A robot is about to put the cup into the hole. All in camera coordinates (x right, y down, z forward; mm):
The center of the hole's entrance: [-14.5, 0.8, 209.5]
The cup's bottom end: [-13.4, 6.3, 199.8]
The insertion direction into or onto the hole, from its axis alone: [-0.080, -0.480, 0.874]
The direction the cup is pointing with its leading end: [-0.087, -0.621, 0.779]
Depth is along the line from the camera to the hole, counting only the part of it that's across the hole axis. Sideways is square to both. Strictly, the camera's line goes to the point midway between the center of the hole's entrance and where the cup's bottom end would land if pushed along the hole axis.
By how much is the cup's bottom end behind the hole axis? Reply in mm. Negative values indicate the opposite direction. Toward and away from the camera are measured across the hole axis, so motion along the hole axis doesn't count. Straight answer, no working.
0.2

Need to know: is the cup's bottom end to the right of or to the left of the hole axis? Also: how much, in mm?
0.2 mm right

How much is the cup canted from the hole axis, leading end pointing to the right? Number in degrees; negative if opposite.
0

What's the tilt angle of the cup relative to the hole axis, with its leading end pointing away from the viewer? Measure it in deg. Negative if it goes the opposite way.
-10
